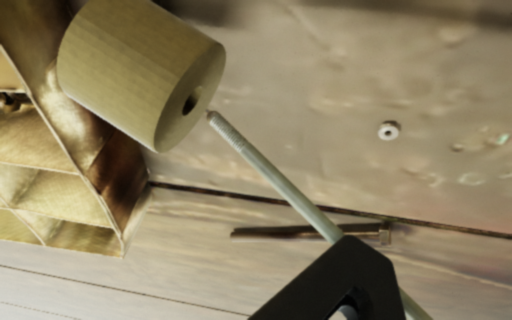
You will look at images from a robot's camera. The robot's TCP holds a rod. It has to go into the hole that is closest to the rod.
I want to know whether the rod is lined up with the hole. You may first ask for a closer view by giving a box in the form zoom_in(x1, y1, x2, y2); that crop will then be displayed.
zoom_in(160, 60, 270, 170)
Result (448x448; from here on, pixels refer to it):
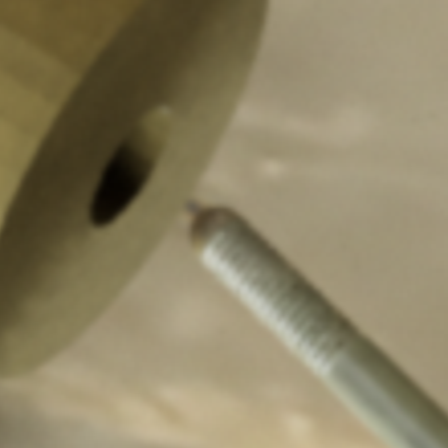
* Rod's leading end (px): x=201, y=218
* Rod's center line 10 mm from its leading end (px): x=290, y=306
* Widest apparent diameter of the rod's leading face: 56 px
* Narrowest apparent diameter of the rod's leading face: 22 px
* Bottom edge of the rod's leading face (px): x=182, y=239
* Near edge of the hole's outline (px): x=112, y=156
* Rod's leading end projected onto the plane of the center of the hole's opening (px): x=141, y=181
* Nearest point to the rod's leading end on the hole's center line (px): x=193, y=206
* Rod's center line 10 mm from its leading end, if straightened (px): x=311, y=288

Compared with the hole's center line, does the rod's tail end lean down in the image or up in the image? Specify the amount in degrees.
Down, 11.3 deg

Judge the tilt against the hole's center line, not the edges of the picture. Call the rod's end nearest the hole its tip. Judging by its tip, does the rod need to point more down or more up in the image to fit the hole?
down

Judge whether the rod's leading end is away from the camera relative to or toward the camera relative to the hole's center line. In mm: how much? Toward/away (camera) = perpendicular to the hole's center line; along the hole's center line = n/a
Away, 3.9 mm

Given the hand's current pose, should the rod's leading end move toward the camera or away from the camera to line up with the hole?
Toward

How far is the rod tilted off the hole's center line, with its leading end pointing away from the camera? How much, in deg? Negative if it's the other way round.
9.2
